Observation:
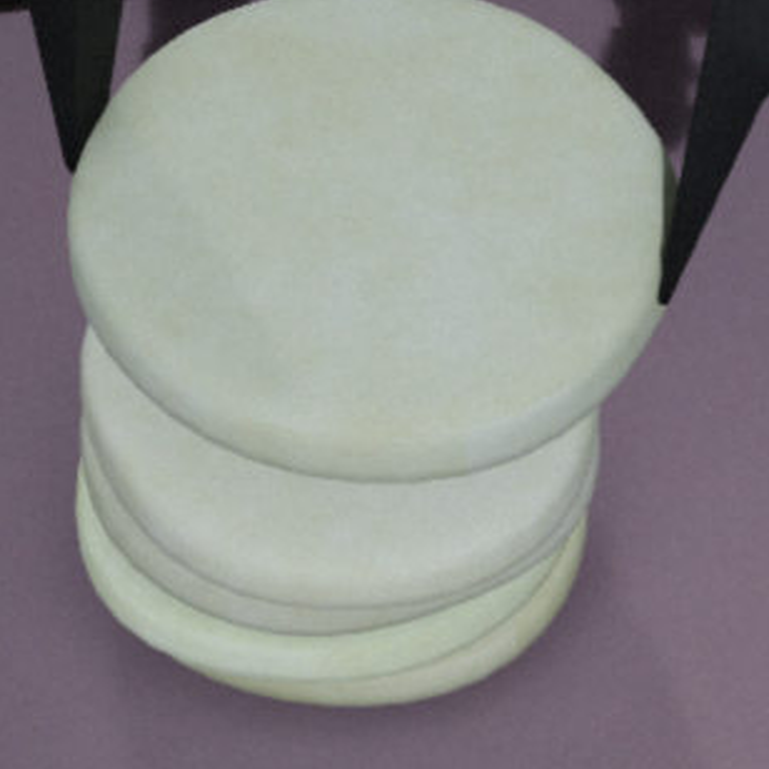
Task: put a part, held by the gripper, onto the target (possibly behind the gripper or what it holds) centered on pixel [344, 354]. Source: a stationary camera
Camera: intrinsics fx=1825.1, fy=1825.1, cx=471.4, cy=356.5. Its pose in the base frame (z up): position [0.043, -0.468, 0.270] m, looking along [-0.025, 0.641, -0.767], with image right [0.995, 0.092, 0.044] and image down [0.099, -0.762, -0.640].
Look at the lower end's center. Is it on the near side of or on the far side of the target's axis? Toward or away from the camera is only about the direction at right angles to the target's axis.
Near side
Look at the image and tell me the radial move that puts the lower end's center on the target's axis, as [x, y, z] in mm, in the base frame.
[-5.4, 7.8, 0.0]
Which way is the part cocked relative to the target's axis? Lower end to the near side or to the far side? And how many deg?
Far side, 1°
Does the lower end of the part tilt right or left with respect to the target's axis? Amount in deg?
0°
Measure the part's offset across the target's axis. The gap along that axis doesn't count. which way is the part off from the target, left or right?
right
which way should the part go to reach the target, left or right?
left
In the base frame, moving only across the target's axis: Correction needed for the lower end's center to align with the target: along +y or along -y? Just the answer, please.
+y
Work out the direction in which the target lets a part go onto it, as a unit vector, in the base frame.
[0.00, 0.00, -1.00]
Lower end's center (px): [376, 235]
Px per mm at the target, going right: 7.2
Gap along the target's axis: 32.8 mm
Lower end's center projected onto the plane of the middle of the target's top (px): [375, 401]
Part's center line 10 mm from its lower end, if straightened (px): [377, 177]
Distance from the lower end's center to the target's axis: 9.4 mm
